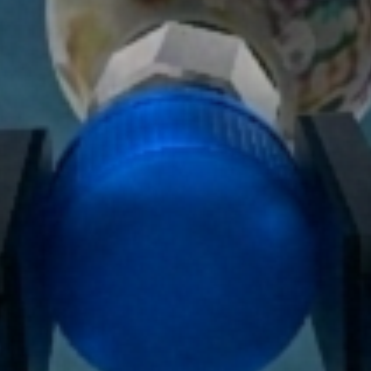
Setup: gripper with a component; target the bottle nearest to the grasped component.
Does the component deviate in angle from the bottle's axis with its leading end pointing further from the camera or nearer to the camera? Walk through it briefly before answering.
Leading end at (176, 209)
10 mm back along its center line: (180, 244)
If it were straight, that would be at (163, 252)
The difference has a component of 11.1 px nearer to the camera
At about 7.78 px/mm, that's 11.1 / 7.78 = 1.4 mm
Its back end leans asin(1.4 / 10) = 8° that way, so its leading end points further from the camera
=> Further
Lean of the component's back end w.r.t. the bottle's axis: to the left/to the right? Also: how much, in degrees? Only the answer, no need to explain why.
Right, 9°
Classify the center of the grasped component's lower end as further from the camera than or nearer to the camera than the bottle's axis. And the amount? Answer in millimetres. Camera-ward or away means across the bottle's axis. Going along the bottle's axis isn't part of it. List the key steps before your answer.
Leading end at (176, 209), bottle at (172, 153)
Gap along the axis ≈ 11.2 mm
Pushed straight on, it lands at (189, 167)
Its miss has a component of 7.8 px further from the camera
Scale that way ≈ 7.03 px/mm
Offset = 7.8 / 7.03 = 1.1 mm
=> Further, 1.1 mm
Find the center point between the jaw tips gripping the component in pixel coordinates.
(176, 217)
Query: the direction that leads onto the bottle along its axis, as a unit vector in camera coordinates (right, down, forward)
[0.13, -0.33, 0.94]
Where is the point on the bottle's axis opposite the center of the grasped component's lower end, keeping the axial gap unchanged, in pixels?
(158, 194)
